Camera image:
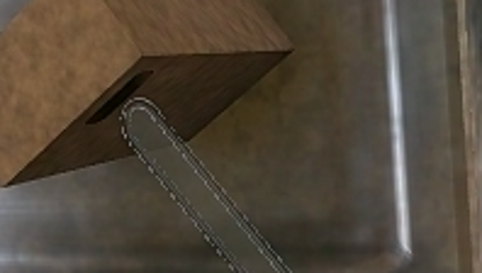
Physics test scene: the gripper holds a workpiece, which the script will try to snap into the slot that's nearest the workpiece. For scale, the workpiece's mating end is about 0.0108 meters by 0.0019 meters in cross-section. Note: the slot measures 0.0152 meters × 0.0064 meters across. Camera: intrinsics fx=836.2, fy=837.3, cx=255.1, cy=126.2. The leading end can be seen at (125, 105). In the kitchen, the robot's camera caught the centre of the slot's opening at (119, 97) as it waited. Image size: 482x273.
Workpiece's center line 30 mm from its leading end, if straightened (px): (225, 246)
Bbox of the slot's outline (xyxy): [81, 70, 157, 125]
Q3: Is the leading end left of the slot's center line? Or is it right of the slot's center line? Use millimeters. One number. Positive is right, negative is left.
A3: 0.1
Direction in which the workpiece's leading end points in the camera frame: [-0.65, -0.75, 0.13]
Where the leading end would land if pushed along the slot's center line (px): (120, 97)
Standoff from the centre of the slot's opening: 1.8 mm
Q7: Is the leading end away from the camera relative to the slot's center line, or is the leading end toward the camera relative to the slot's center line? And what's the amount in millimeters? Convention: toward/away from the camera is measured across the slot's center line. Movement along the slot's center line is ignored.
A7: Toward, 0.1 mm
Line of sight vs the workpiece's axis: 75 degrees
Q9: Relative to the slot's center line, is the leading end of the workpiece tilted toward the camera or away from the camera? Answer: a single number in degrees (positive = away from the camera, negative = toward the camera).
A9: -1
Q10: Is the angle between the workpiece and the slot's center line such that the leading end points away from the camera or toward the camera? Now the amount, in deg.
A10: Toward, 1 degree
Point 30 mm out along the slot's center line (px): (218, 238)
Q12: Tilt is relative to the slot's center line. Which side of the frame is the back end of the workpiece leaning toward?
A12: Right
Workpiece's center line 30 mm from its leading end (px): (237, 237)
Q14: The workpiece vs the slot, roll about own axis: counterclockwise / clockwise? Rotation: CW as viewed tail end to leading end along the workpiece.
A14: Counterclockwise
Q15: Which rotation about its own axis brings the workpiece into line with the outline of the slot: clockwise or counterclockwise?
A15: Clockwise
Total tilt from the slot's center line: 5 degrees
